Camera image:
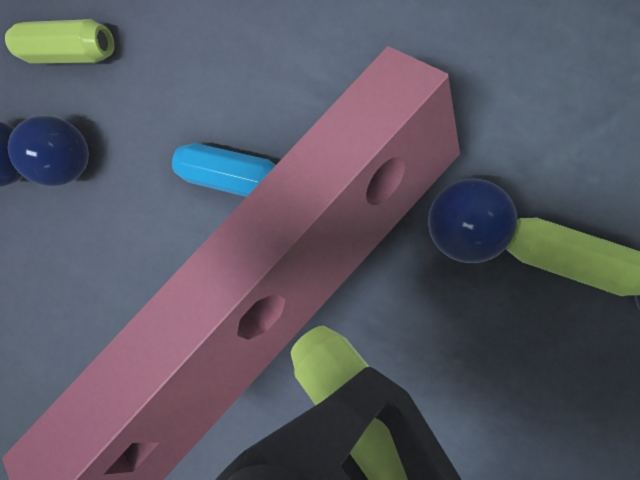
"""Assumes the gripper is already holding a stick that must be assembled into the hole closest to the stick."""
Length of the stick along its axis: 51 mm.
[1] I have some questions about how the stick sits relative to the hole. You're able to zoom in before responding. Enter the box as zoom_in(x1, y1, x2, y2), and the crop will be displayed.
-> zoom_in(180, 150, 510, 480)
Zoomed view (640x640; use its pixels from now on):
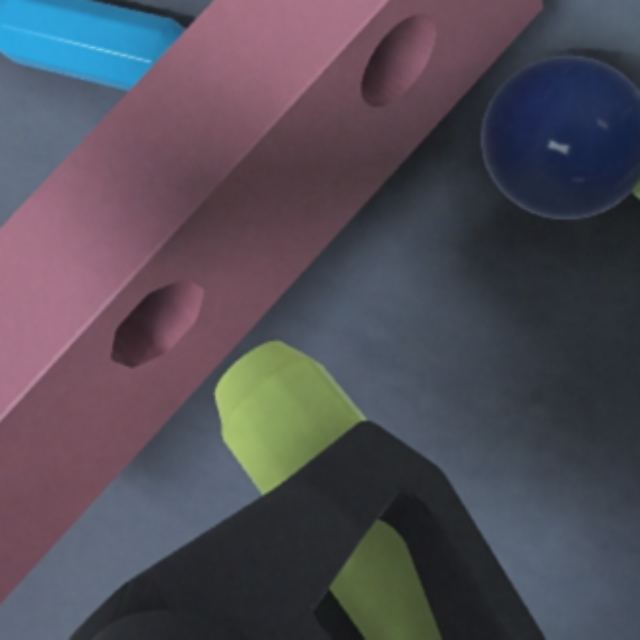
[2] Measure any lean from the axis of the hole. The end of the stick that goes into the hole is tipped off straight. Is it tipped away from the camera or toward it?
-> toward
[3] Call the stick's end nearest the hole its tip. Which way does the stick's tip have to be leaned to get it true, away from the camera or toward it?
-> Away
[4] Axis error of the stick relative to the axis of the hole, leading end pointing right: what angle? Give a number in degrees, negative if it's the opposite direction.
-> 5
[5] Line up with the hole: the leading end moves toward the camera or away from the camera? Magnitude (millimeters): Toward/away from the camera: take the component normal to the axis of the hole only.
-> away, 4.7 mm
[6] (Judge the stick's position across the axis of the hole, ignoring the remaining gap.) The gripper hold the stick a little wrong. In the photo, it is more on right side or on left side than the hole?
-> Right side
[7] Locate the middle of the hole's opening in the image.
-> (158, 324)
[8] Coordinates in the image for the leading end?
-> (249, 369)
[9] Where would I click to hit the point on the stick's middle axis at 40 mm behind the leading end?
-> (418, 588)
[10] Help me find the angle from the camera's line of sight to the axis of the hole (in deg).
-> 61°
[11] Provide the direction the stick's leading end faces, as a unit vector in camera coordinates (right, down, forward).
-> [-0.59, -0.64, 0.49]
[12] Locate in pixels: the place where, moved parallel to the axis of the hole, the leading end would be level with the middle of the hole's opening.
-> (175, 290)
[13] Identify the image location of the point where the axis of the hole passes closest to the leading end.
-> (229, 404)
